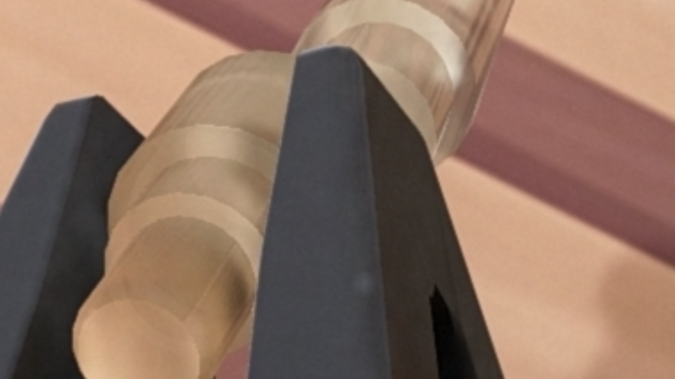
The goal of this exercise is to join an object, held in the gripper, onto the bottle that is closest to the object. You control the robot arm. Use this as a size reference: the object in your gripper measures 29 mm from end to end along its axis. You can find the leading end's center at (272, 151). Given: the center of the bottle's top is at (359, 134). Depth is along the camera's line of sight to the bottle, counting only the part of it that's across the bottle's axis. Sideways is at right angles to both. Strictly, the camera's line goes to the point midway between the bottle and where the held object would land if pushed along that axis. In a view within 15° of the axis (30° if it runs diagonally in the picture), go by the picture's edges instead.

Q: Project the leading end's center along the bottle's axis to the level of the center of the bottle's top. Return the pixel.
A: (290, 122)

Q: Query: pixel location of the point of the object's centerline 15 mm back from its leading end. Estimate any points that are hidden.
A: (209, 247)

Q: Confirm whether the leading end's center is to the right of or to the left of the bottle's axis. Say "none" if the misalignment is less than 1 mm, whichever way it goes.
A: left

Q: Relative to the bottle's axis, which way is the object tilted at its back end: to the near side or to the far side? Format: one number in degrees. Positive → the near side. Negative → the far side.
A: -6

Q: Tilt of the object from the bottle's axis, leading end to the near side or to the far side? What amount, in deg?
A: 6° to the near side

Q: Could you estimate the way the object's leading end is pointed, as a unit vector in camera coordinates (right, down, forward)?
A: [0.21, -0.33, 0.92]

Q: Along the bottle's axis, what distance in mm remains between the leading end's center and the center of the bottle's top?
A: 6 mm

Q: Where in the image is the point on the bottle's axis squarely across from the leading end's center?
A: (343, 163)

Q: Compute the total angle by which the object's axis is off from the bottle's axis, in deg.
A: 6
